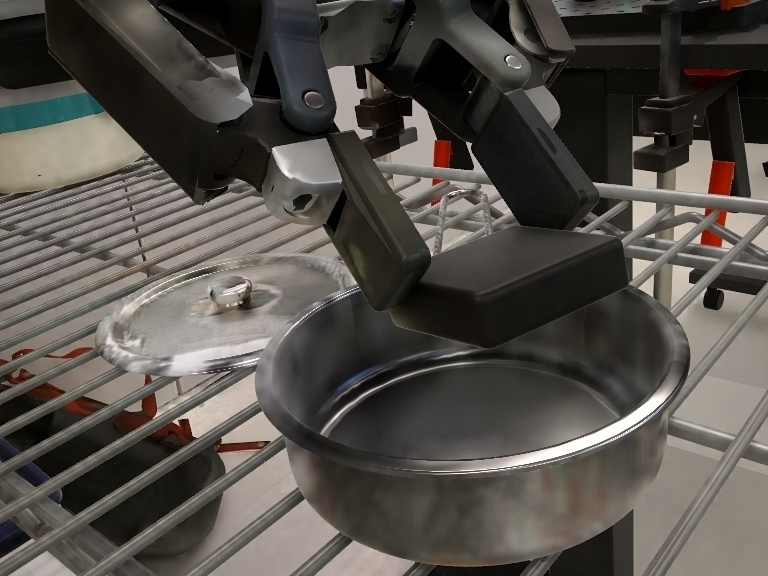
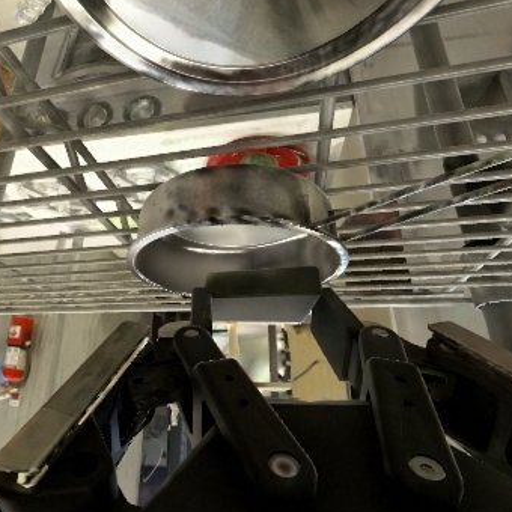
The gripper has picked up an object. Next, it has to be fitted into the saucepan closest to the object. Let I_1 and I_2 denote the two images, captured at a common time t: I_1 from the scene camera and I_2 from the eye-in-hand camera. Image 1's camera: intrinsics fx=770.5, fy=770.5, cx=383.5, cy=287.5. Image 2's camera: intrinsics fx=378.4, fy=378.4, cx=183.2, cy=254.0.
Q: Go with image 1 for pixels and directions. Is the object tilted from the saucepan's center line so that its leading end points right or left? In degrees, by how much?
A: 2° right
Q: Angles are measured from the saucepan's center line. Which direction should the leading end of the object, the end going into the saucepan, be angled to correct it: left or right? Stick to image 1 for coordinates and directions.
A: left
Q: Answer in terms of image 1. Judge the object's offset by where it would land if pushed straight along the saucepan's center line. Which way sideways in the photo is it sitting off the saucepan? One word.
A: right
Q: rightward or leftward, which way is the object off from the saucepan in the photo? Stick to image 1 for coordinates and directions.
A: rightward
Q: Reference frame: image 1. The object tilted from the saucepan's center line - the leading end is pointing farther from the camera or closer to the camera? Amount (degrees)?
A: 6° closer
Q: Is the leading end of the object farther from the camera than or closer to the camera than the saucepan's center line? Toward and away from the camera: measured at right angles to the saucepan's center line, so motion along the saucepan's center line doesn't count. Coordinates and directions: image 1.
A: farther
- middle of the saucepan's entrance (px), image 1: (463, 339)
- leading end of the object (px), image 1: (511, 309)
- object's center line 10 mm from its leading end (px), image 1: (507, 269)
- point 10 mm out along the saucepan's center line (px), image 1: (460, 301)
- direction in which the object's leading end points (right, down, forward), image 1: [0.15, 0.94, 0.30]
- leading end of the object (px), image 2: (260, 282)
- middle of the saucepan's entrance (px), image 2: (233, 270)
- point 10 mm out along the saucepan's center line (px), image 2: (233, 291)
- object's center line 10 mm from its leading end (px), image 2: (262, 302)
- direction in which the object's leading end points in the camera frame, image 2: [0.01, -0.87, 0.48]
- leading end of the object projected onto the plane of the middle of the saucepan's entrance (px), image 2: (260, 273)
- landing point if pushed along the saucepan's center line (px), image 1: (512, 324)
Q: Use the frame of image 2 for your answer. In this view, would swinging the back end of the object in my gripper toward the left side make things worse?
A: No
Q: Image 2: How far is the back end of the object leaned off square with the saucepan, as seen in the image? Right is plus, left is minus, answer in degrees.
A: 3°
